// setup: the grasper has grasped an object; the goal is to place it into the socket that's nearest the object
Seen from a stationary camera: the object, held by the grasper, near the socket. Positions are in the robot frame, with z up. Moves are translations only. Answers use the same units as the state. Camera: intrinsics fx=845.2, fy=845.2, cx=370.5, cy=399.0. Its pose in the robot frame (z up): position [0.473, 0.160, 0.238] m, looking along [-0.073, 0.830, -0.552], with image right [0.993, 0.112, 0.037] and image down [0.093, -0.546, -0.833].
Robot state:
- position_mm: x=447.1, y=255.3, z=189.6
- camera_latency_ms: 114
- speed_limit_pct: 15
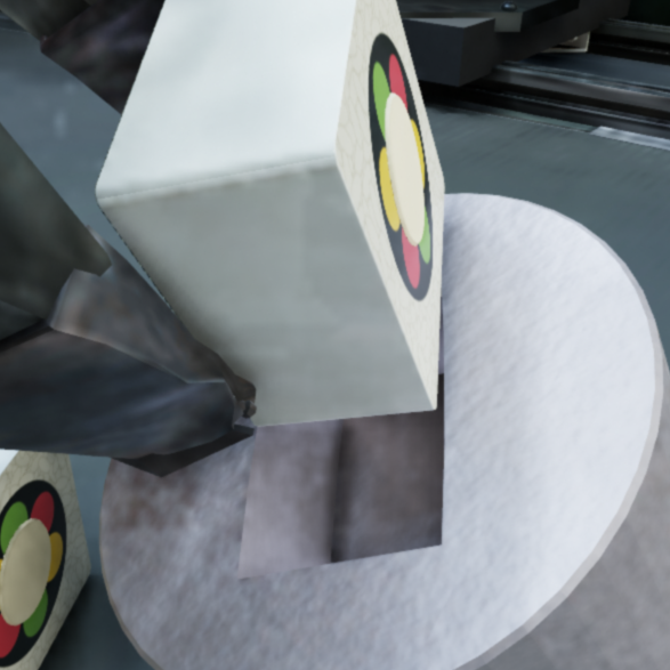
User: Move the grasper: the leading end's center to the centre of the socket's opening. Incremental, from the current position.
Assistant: x=0.1, y=-10.6, z=-9.9
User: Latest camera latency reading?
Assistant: 114 ms
